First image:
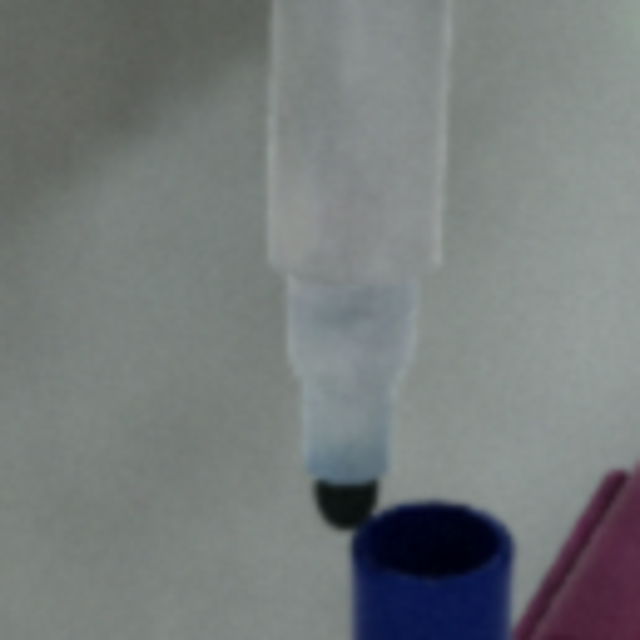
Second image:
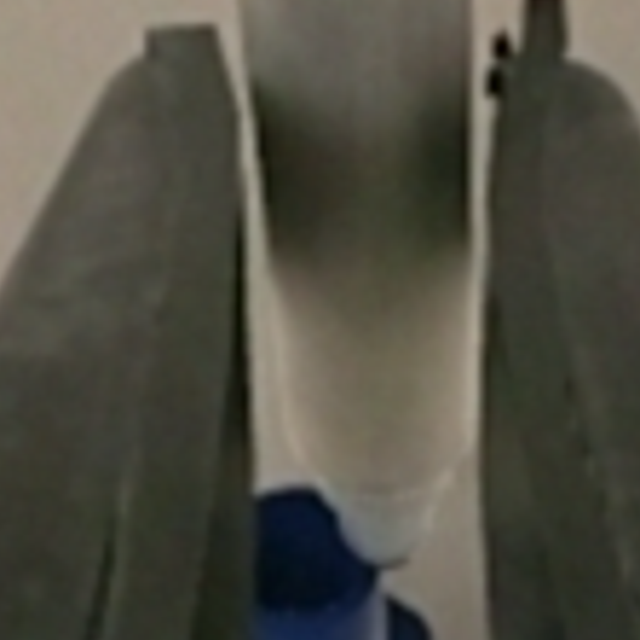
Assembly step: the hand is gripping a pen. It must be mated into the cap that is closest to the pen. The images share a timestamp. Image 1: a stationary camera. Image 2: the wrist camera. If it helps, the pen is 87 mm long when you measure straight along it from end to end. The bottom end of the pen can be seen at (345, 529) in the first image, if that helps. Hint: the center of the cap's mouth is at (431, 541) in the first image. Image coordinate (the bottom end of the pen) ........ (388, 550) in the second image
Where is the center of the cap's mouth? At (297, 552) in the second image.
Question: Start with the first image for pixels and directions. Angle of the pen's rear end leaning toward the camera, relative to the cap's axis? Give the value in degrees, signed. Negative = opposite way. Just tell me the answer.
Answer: -10
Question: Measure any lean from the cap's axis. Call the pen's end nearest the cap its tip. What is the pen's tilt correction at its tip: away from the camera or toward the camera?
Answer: The tip needs 10° away from the camera.
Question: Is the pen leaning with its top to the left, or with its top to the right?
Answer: Top to the right
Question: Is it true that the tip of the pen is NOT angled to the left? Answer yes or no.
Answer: no
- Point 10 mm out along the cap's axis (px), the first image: (433, 385)
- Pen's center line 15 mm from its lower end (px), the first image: (353, 272)
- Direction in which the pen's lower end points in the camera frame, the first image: [0.05, 0.92, 0.39]
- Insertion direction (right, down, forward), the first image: [0.11, 0.84, 0.54]
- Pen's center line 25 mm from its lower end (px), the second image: (374, 316)
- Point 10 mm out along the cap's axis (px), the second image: (294, 435)
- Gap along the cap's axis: 0.7 mm
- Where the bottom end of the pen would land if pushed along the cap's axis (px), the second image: (388, 557)
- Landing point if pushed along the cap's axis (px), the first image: (345, 539)
